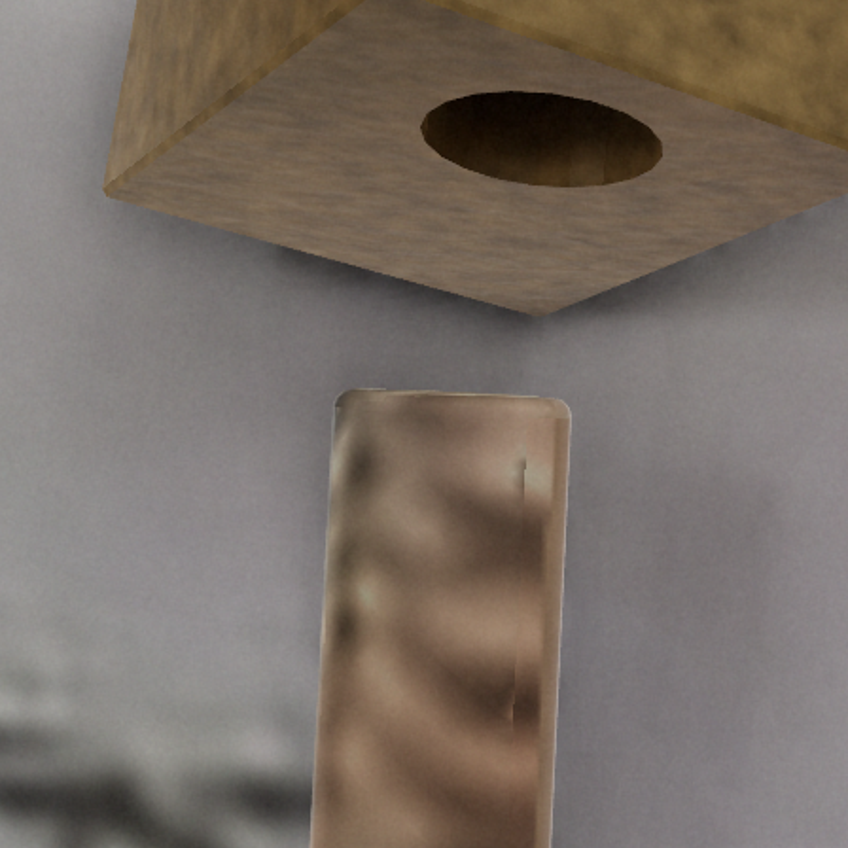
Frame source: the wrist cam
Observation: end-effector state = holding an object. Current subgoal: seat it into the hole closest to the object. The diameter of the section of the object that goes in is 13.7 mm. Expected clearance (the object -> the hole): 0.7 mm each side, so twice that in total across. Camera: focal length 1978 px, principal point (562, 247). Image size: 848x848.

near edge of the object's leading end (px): (453, 395)
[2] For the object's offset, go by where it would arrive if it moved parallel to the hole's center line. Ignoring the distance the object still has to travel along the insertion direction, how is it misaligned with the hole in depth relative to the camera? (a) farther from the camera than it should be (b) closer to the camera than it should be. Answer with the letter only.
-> b
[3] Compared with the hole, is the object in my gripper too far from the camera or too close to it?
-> It's too close to the camera.
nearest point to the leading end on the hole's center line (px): (513, 412)
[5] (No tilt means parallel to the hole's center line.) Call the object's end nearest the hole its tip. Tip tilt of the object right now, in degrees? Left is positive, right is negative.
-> +3°
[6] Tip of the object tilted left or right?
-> Left
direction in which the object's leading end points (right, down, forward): [0.05, -1.00, 0.06]
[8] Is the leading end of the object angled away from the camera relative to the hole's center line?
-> no
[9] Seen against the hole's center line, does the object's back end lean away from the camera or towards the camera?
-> away
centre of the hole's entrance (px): (541, 142)
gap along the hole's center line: 17 mm
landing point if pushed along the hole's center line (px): (485, 117)
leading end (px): (453, 393)
